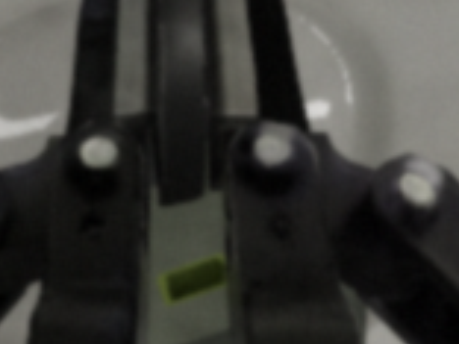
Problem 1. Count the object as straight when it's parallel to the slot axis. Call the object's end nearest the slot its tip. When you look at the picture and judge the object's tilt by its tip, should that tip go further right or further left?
The tip should go further right.
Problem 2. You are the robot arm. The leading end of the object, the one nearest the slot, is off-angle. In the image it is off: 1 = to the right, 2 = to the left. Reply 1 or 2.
2
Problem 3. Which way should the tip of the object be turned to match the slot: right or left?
Right
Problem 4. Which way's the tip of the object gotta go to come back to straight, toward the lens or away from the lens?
Toward
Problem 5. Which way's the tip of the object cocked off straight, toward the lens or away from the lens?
Away
